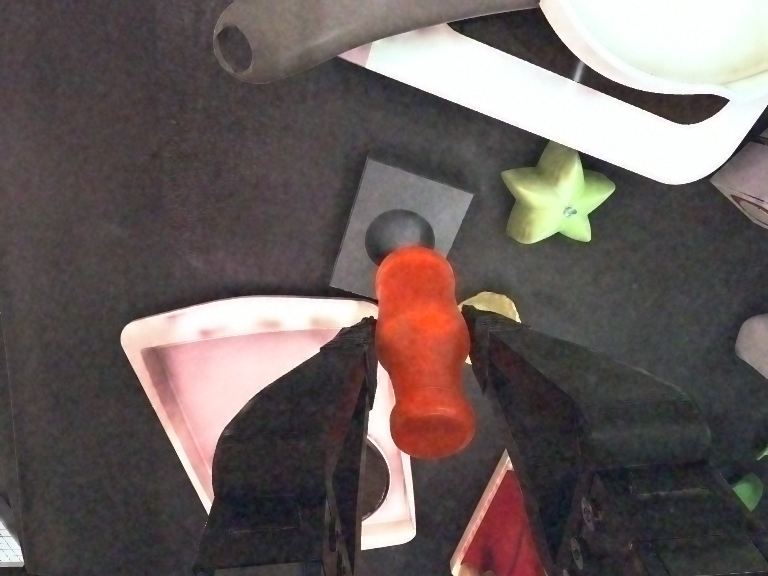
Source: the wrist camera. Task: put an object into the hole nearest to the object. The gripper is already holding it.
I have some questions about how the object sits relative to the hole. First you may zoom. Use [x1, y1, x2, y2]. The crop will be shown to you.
[240, 110, 620, 490]
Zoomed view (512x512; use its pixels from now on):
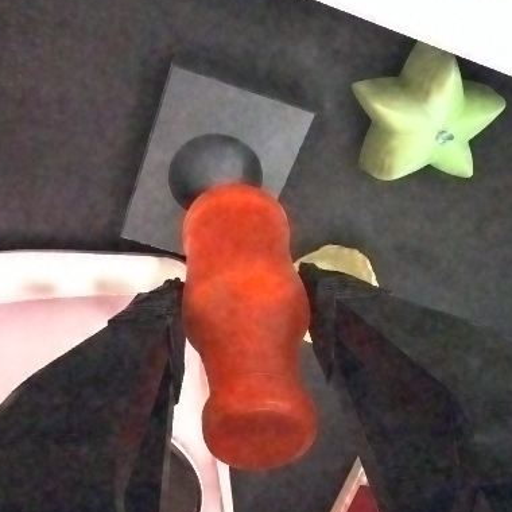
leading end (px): (234, 226)
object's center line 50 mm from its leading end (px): (250, 344)
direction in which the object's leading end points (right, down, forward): [-0.01, -0.53, 0.85]
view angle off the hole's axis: 22°
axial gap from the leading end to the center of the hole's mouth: 29.8 mm
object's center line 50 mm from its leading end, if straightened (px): (247, 333)
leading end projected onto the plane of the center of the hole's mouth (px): (230, 185)

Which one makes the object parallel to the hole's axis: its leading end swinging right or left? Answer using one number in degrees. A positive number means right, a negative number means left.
1

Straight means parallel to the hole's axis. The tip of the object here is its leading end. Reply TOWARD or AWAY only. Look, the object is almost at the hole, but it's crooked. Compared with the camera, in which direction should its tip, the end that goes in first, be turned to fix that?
AWAY

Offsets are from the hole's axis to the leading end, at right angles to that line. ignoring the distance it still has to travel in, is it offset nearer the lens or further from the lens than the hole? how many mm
further from the lens, 3.2 mm

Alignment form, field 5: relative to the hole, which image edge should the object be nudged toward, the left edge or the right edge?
Left edge
